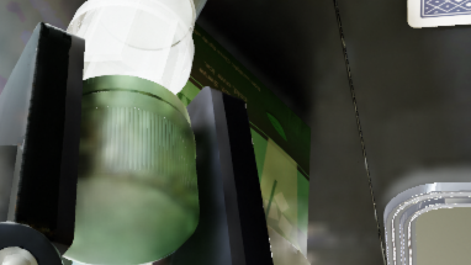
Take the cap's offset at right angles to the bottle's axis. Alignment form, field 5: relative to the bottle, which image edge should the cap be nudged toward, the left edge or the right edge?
Left edge

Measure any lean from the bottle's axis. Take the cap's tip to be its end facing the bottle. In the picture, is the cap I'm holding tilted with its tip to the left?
Yes

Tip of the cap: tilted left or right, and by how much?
Left by 13°

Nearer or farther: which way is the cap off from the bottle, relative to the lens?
Farther

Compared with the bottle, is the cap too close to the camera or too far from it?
Too far

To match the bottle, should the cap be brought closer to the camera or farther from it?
Closer

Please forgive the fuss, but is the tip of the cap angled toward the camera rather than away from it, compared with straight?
No

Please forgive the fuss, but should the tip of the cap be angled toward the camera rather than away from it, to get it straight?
Yes

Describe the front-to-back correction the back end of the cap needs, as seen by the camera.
Leaning away from the camera
